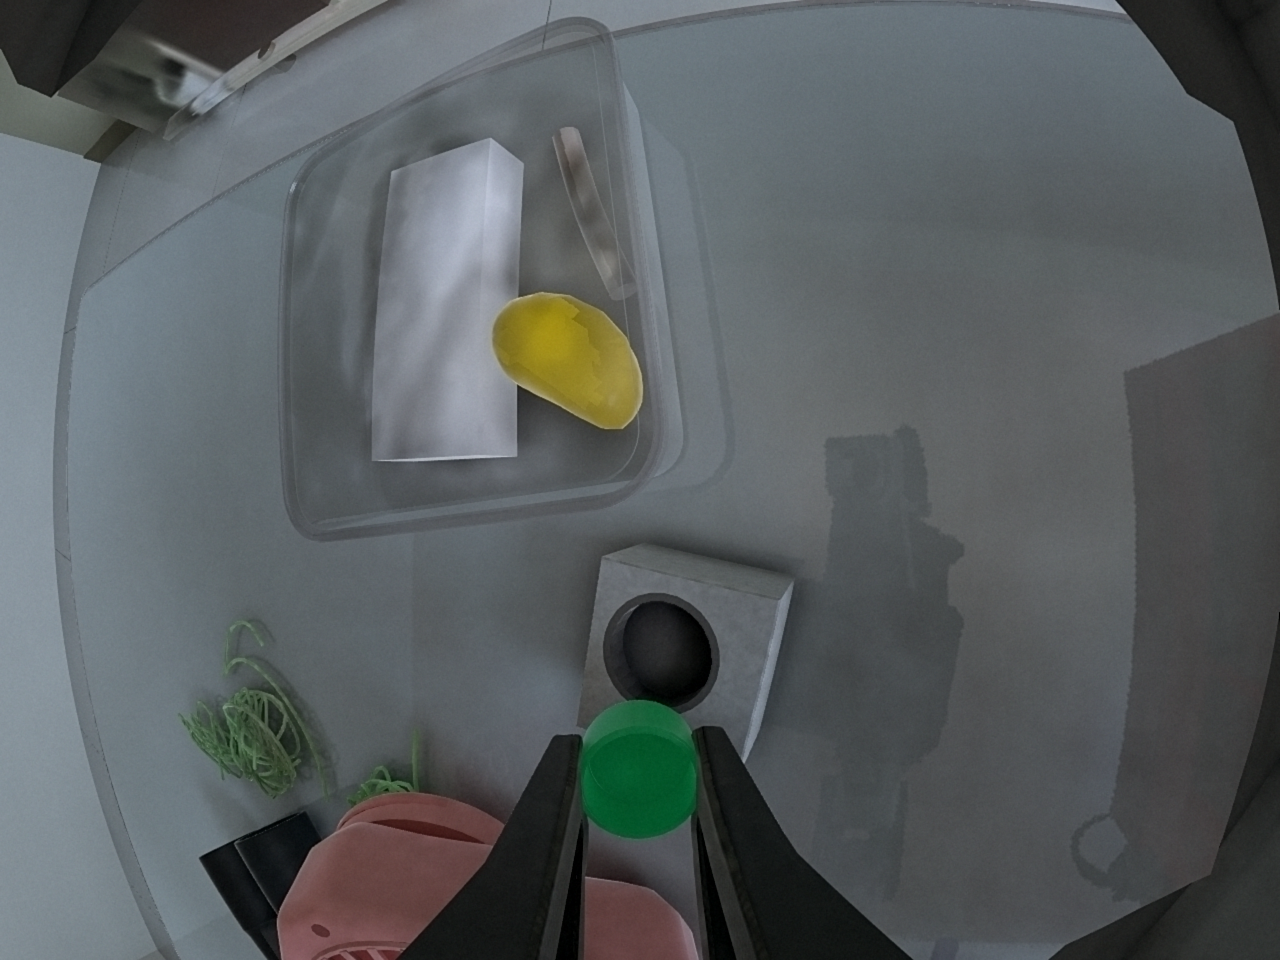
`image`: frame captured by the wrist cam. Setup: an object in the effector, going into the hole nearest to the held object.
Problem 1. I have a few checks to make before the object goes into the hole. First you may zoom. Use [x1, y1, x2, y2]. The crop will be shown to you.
[480, 450, 850, 820]
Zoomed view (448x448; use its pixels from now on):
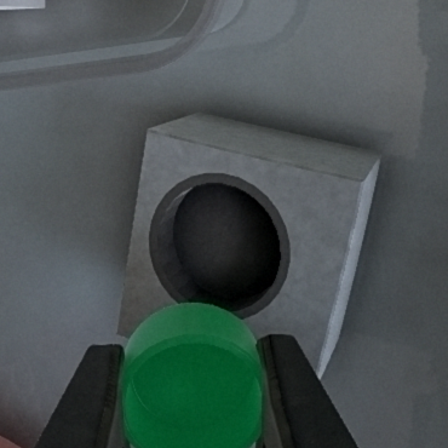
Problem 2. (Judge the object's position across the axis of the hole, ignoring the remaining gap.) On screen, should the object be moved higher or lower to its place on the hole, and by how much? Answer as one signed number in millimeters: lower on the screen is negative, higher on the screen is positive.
+12 mm
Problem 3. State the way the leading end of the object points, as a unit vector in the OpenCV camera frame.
[-0.02, 0.00, 1.00]
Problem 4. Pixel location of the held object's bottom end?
(191, 368)
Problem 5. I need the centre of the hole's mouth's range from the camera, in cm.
12.7 cm
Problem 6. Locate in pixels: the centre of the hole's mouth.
(217, 249)
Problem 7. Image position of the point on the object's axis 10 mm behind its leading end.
(193, 400)
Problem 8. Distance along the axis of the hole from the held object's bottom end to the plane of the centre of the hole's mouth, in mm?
23 mm
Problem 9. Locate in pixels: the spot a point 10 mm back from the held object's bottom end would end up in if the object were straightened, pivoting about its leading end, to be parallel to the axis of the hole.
(165, 398)
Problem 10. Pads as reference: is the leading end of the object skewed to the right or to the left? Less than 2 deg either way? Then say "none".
none
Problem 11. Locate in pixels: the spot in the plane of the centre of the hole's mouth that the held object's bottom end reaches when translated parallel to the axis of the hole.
(239, 312)
